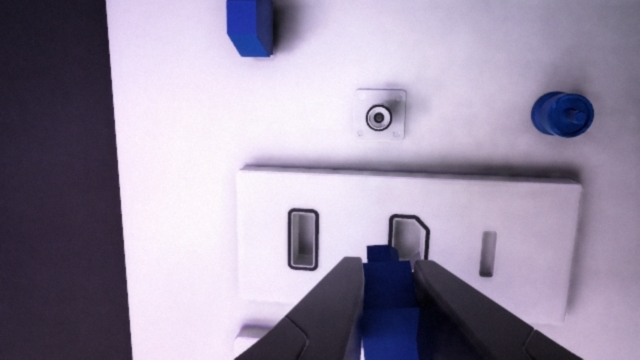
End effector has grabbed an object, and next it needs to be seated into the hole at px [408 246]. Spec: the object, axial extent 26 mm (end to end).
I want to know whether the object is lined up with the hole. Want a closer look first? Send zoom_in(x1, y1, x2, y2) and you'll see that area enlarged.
zoom_in(280, 110, 530, 360)
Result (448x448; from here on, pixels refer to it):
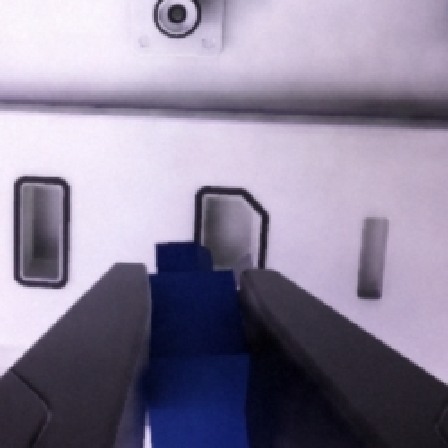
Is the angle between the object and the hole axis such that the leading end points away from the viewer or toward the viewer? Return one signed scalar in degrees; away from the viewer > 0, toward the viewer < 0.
-15.1
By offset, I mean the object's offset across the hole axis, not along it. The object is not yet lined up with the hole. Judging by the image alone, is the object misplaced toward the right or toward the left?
Toward the left
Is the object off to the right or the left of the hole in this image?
The left
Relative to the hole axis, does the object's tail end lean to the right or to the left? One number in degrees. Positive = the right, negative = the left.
2.5
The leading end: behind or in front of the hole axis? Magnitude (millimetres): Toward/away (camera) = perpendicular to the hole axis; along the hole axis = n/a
In front, 7.2 mm
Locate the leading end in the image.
(185, 287)
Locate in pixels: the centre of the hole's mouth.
(229, 243)
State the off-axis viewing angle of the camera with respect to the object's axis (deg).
37.7 degrees
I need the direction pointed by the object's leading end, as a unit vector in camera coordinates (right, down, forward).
[0.06, -0.44, 0.89]
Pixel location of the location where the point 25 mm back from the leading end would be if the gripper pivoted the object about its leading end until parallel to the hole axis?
(185, 370)
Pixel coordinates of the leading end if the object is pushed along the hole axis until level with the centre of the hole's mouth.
(186, 210)
